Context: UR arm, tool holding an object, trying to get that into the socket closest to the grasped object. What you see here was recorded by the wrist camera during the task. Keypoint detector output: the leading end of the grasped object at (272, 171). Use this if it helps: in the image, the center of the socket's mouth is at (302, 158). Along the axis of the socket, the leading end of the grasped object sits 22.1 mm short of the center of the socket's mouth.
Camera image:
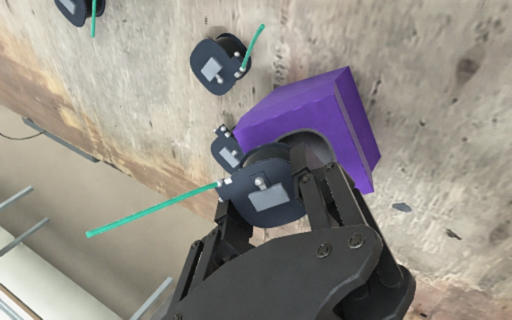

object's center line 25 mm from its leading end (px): (268, 200)
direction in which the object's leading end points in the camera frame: [0.12, -0.49, 0.86]
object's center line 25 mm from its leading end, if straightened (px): (264, 201)
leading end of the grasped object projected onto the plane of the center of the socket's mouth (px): (279, 150)
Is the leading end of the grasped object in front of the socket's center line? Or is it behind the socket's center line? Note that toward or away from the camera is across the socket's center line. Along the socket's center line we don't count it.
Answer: in front
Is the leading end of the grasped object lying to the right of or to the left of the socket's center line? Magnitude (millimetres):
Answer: left, 13.5 mm
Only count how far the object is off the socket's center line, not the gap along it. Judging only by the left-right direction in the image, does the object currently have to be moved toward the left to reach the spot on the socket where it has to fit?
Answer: No
